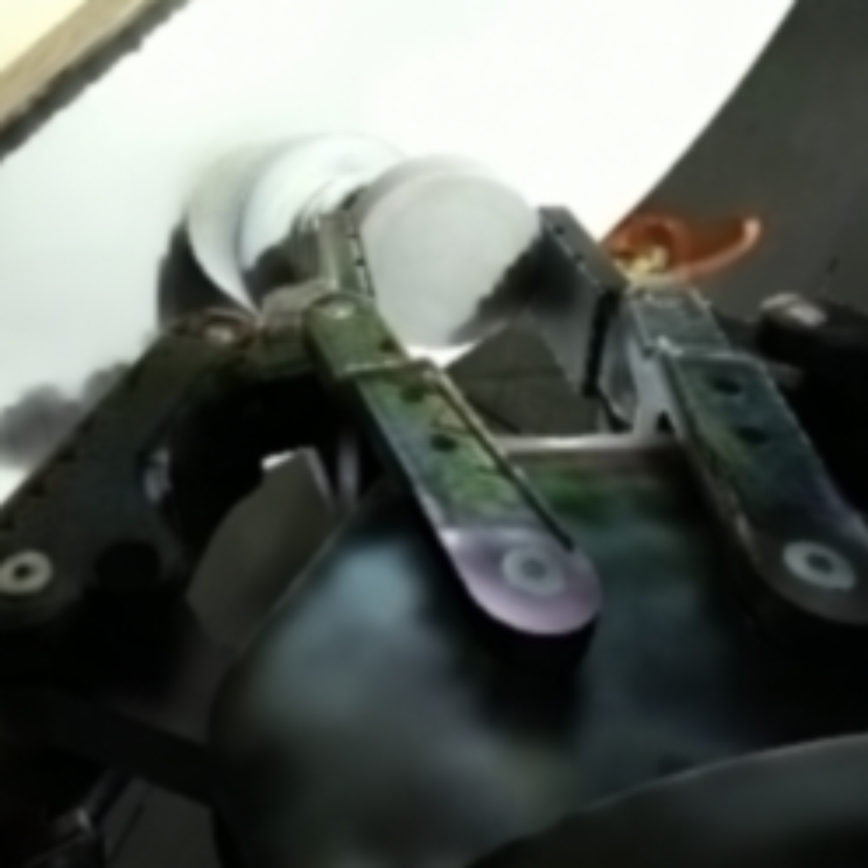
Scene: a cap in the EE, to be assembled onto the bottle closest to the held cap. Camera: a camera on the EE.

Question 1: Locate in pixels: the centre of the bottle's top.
(387, 256)

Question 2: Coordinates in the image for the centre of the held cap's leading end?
(435, 242)

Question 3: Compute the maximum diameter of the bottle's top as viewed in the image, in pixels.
157 px

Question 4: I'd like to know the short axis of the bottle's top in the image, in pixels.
141 px

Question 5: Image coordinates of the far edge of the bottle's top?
(454, 275)

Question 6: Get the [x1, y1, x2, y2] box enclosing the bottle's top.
[315, 179, 456, 332]

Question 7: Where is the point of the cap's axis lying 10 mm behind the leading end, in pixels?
(446, 263)

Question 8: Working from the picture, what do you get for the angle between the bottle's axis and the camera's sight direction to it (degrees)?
26°

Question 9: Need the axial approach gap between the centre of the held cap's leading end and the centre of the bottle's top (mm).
10.5 mm

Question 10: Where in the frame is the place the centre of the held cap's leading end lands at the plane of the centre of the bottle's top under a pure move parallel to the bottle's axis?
(413, 237)

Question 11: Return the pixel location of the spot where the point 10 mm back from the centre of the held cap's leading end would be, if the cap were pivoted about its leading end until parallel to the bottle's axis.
(460, 248)

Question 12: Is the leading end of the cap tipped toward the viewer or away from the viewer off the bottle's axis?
away

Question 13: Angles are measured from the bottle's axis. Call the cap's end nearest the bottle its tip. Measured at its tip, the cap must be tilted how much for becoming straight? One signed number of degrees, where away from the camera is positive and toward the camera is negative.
-10°

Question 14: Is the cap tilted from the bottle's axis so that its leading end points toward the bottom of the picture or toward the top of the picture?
up

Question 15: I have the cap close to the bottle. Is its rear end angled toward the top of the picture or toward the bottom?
Bottom

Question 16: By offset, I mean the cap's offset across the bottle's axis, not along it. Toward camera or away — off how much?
4.7 mm away from the camera.

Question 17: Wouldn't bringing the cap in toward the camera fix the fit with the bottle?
Yes

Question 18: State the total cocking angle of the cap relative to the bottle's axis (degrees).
23°
